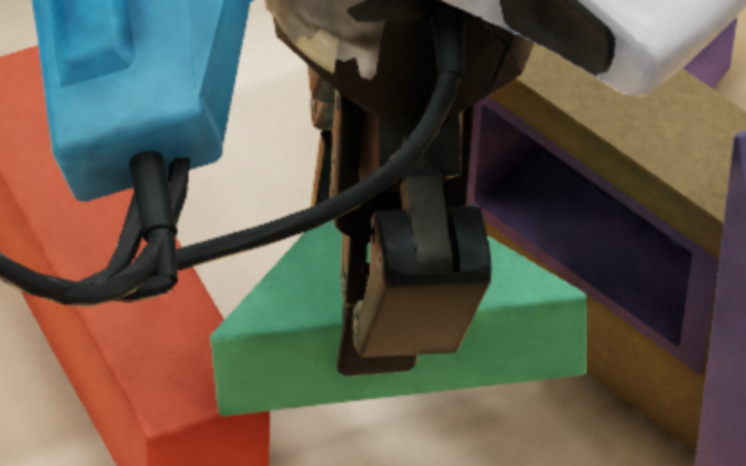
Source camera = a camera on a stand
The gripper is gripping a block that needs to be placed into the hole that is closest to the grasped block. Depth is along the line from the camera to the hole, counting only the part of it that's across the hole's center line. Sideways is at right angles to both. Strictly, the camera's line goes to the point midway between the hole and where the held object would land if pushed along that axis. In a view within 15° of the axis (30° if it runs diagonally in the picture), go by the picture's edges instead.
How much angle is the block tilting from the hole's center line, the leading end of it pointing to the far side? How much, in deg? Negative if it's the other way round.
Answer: -4
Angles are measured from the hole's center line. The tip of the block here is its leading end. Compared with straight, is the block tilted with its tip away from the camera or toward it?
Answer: It's tilted with its tip toward the camera.
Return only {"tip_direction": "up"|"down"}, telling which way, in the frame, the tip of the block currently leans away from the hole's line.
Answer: {"tip_direction": "up"}
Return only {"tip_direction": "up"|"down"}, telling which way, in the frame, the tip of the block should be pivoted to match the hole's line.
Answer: {"tip_direction": "down"}
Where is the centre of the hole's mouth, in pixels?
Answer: x=580, y=225
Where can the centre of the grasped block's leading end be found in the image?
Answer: x=478, y=266
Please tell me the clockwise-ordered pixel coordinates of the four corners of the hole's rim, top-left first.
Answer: x=482, y=103, x=692, y=251, x=679, y=348, x=473, y=201
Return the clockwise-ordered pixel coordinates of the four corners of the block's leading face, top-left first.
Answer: x=366, y=161, x=589, y=291, x=589, y=371, x=372, y=242
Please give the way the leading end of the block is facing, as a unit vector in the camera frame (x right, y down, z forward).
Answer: [0.62, -0.67, 0.41]
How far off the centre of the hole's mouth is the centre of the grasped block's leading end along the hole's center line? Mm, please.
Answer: 35.9 mm
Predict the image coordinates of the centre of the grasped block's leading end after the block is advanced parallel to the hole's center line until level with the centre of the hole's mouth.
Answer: x=565, y=196
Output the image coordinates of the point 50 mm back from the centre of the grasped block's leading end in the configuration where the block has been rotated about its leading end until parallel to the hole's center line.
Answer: x=351, y=366
